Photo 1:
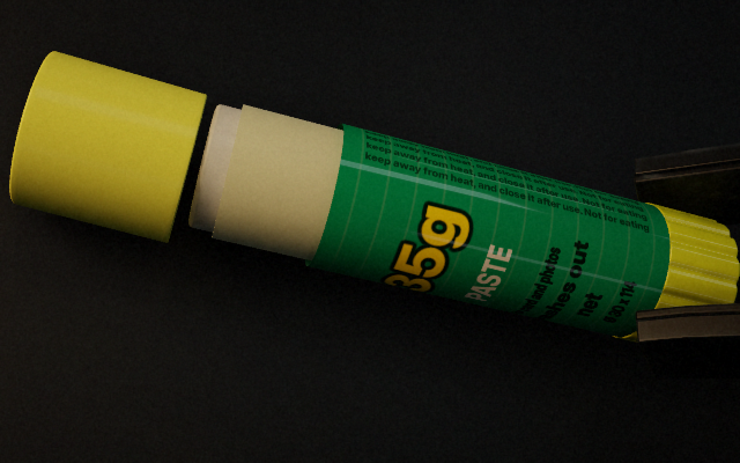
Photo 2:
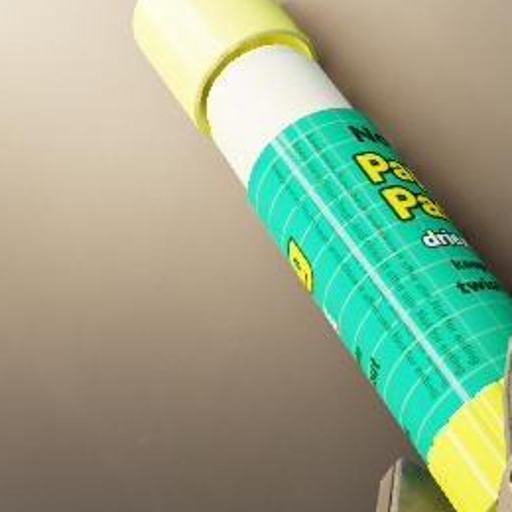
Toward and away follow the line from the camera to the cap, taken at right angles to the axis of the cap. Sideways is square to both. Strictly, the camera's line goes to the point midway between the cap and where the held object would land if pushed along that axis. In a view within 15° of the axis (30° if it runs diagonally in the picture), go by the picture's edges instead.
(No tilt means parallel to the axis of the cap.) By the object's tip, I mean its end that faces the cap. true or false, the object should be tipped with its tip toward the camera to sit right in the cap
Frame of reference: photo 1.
true
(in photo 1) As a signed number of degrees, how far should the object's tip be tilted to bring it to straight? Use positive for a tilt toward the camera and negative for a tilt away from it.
+3°
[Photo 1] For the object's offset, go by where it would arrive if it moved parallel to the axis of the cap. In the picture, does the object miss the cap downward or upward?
It misses upward in the picture.
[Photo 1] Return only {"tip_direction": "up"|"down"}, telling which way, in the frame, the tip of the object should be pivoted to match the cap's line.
{"tip_direction": "up"}
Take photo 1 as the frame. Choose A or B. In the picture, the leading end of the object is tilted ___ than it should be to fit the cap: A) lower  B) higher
A
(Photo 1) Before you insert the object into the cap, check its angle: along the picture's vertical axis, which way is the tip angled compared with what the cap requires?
Down
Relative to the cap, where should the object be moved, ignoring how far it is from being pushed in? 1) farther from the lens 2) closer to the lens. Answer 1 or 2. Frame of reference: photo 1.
1
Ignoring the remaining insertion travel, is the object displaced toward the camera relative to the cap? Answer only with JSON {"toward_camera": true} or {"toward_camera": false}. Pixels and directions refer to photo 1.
{"toward_camera": true}
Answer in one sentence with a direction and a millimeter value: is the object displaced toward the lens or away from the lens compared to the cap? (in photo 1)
It is displaced 1.2 mm toward the lens.
